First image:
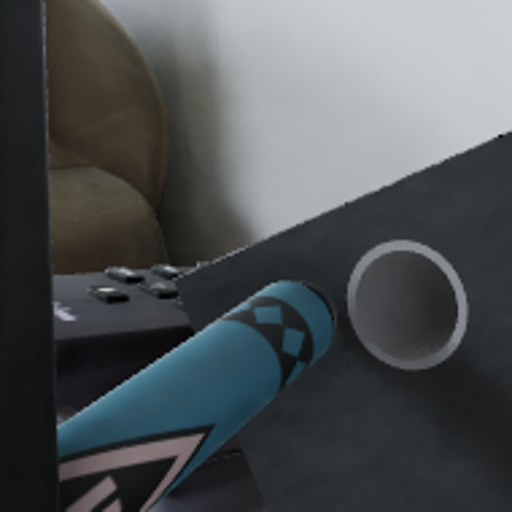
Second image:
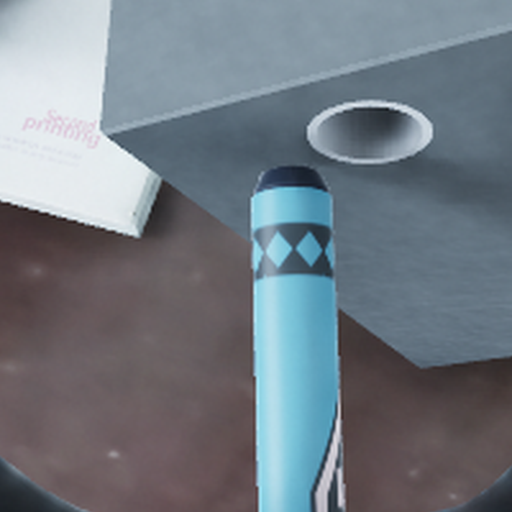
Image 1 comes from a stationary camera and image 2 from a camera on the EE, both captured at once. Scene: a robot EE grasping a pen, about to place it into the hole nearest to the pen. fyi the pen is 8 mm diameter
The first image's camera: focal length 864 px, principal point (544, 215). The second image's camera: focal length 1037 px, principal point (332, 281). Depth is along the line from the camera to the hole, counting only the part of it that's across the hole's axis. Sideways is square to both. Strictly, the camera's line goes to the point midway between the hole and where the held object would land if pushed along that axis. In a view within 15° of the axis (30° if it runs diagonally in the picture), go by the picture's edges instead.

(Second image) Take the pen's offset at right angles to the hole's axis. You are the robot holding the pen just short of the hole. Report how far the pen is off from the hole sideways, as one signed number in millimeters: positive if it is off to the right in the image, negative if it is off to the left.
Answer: -8.0 mm
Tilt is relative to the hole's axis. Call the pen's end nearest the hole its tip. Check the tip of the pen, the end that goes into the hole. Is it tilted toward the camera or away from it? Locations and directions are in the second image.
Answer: Toward the camera
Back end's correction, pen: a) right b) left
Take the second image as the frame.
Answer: b
